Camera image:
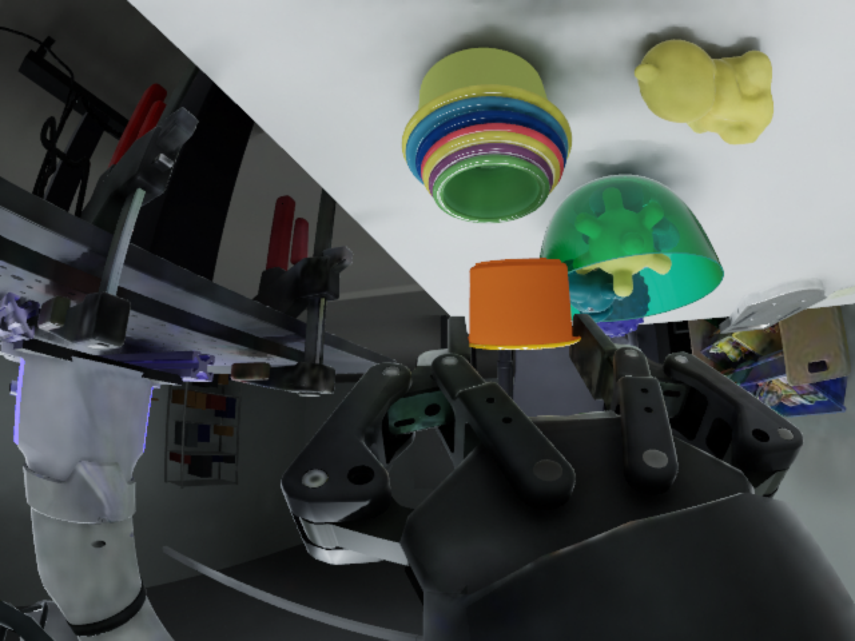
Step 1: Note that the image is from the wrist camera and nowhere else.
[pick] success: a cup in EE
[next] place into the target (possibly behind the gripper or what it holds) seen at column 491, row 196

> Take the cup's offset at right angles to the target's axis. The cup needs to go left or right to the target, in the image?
Left
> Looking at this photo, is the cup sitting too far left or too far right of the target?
It's sitting too far right.
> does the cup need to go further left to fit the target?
yes
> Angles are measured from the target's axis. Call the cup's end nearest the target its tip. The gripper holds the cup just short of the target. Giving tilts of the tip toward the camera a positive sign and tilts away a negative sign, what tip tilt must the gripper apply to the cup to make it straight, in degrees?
-19°
